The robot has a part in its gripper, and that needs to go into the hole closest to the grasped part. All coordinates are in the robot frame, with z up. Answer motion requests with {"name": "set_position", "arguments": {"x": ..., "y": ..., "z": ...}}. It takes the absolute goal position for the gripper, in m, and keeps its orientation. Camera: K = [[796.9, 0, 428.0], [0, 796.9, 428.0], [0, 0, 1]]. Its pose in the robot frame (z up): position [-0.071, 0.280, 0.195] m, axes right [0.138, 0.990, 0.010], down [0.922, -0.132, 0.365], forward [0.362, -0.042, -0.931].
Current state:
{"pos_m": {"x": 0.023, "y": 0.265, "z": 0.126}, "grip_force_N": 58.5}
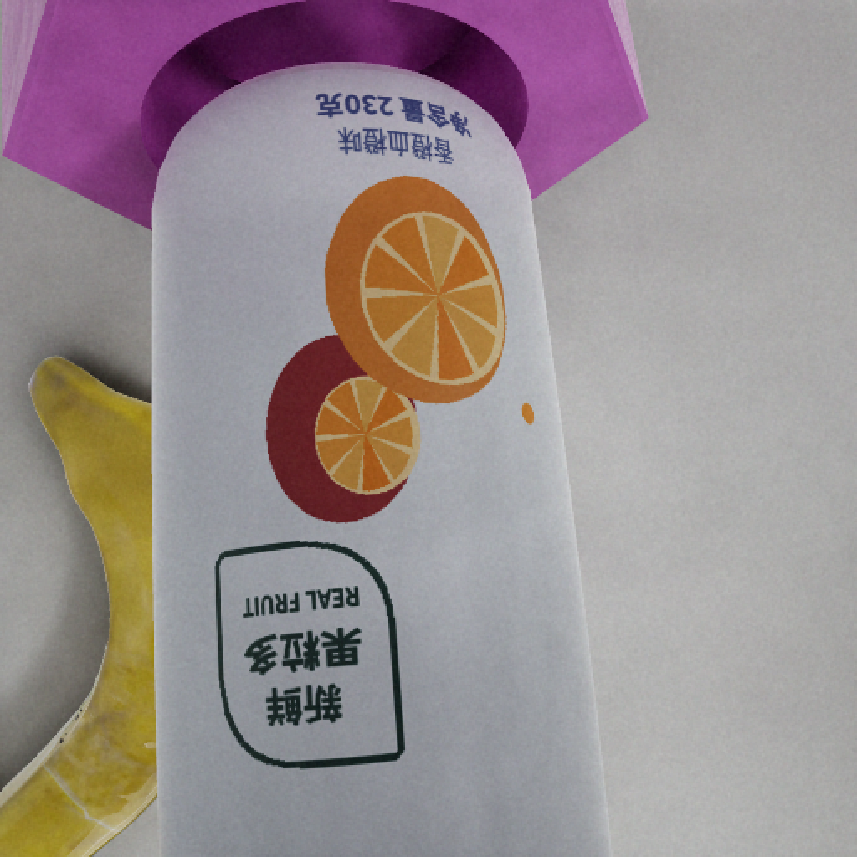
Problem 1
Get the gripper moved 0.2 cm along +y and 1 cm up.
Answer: {"name": "set_position", "arguments": {"x": 0.023, "y": 0.267, "z": 0.136}}
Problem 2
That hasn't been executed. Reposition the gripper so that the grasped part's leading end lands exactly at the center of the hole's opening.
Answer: {"name": "set_position", "arguments": {"x": 0.020, "y": 0.265, "z": 0.127}}
